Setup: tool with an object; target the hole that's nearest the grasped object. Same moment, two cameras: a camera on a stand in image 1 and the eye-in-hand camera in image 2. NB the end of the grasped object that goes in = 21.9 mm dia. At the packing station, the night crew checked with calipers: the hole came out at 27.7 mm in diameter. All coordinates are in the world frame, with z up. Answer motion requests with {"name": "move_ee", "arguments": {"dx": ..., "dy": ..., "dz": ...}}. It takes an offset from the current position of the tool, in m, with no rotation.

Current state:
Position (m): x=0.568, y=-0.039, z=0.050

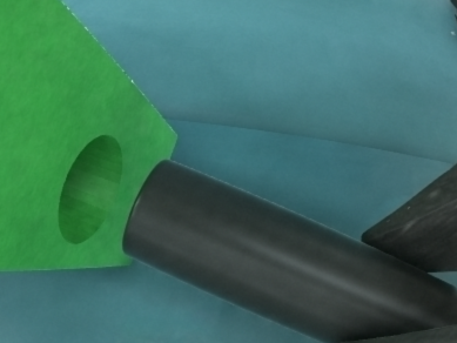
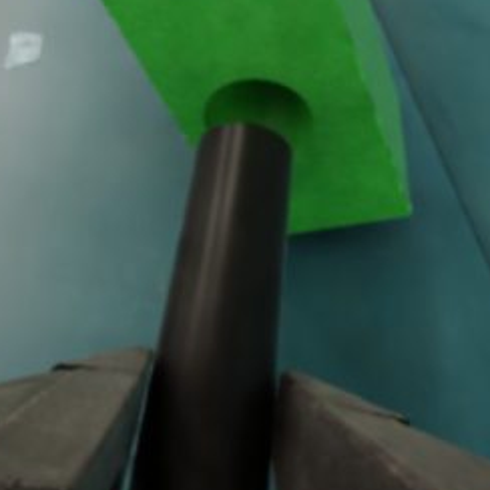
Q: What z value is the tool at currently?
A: 0.050

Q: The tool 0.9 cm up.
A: {"name": "move_ee", "arguments": {"dx": 0.000, "dy": 0.000, "dz": 0.009}}
